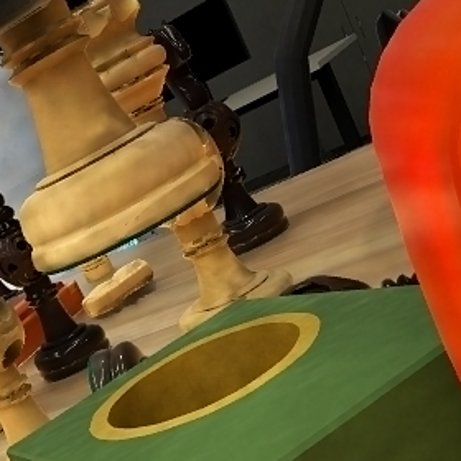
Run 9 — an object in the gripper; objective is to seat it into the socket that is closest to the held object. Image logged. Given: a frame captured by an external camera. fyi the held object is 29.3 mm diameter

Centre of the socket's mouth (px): (200, 373)
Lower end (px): (129, 228)
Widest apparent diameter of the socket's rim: 213 px
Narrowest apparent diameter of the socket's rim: 58 px
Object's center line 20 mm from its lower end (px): (65, 98)
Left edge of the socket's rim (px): (106, 419)
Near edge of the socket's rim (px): (215, 402)
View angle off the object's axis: 83°
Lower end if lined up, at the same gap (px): (130, 231)
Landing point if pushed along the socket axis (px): (198, 367)

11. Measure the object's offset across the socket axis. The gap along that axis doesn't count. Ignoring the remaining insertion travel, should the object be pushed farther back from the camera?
No.

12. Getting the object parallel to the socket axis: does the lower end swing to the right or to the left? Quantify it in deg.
0°

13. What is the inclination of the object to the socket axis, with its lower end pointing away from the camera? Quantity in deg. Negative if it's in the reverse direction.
0
